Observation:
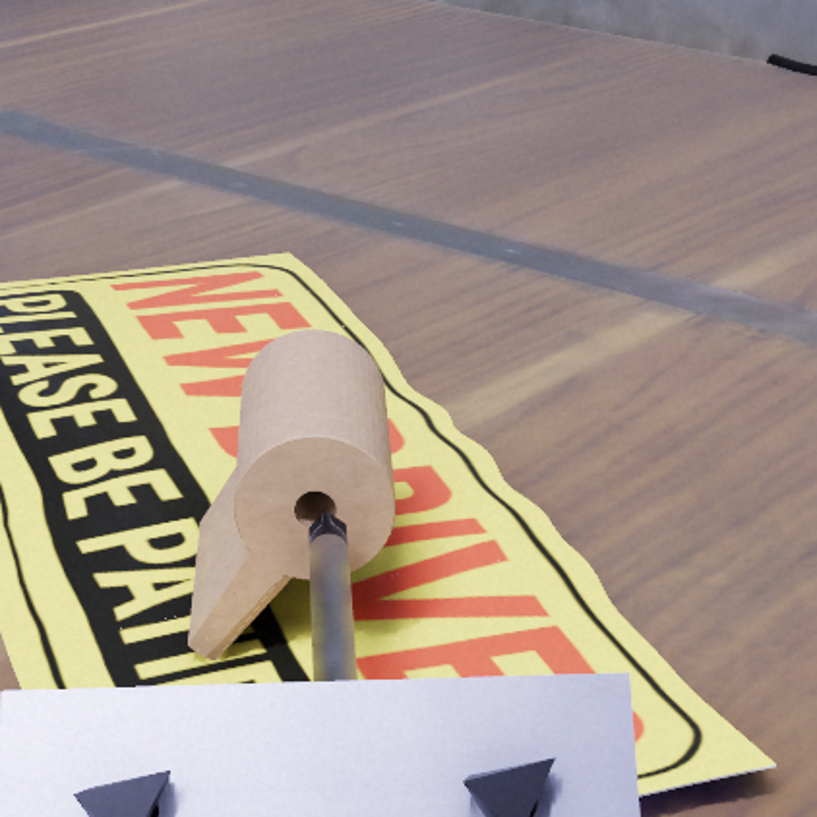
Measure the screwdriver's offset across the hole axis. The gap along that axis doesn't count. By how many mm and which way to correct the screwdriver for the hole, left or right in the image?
1.8 mm left

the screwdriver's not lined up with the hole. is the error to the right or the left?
to the right

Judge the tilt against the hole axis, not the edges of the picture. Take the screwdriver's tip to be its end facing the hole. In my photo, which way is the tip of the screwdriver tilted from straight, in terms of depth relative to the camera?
Away from the camera

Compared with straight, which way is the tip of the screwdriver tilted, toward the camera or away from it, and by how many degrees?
Away from the camera, 3°

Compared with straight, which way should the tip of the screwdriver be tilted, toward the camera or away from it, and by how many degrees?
Toward the camera, 3°
